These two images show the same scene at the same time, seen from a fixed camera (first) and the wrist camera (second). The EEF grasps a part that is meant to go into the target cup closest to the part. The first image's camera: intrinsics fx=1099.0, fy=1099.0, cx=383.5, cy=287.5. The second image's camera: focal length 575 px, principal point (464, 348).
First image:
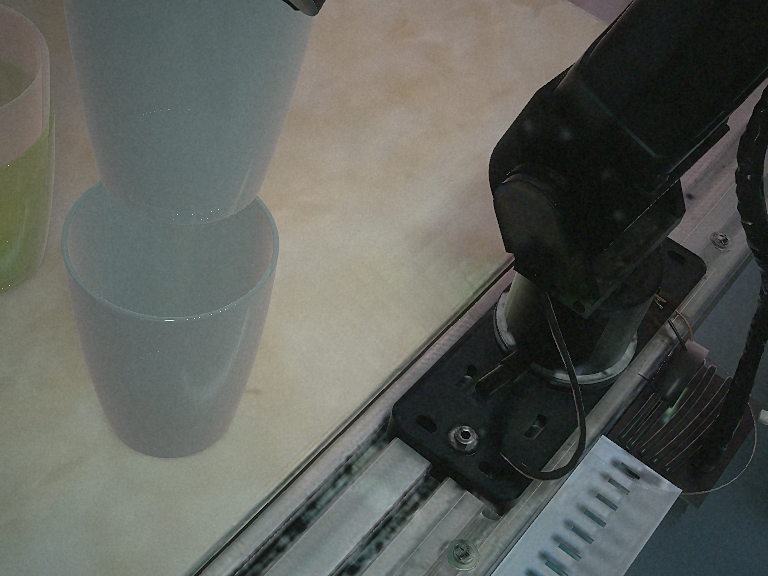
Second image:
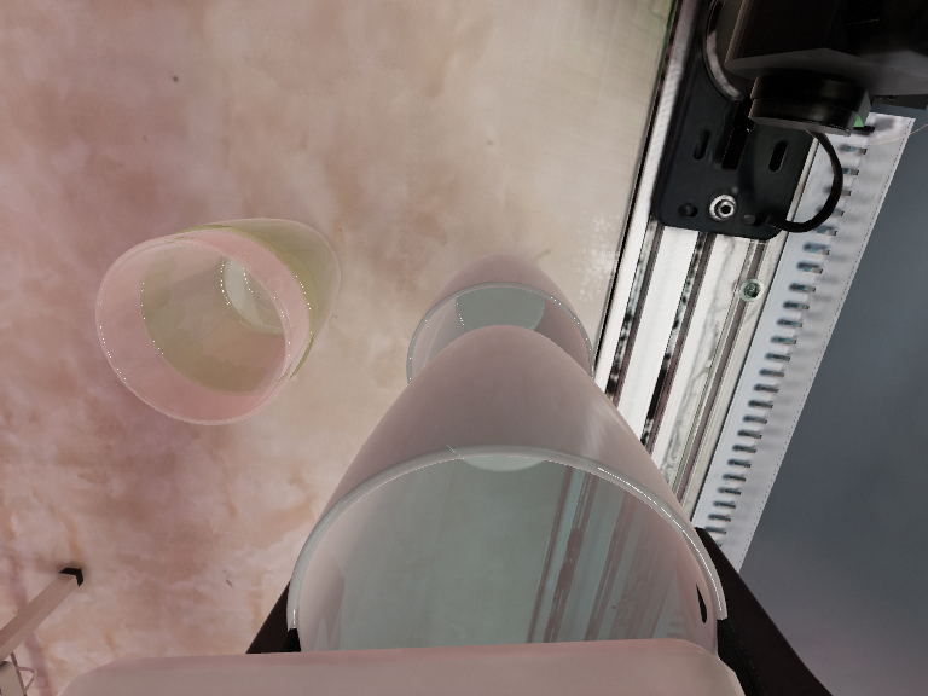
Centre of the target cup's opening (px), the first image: (172, 236)
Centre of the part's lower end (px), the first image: (182, 168)
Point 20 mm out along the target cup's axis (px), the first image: (172, 199)
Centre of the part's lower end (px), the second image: (502, 399)
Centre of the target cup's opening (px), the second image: (499, 373)
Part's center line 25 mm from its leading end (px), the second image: (502, 429)
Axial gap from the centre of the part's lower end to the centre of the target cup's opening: 33.0 mm
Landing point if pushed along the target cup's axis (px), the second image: (502, 365)
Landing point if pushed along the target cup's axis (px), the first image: (180, 231)

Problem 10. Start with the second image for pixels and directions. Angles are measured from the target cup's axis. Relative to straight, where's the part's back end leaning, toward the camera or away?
It's leaning toward the camera.

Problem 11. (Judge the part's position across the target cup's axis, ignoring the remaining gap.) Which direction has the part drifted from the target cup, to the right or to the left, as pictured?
It has drifted to the right.

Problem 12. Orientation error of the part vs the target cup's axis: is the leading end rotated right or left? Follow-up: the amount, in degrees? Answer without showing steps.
0°

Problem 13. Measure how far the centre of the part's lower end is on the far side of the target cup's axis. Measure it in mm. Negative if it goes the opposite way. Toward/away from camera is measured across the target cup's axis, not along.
-3.9

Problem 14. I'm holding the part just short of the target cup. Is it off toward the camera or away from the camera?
It's off toward the camera.

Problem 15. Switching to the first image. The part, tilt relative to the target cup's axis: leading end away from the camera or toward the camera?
Toward

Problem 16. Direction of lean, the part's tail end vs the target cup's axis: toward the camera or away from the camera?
Away
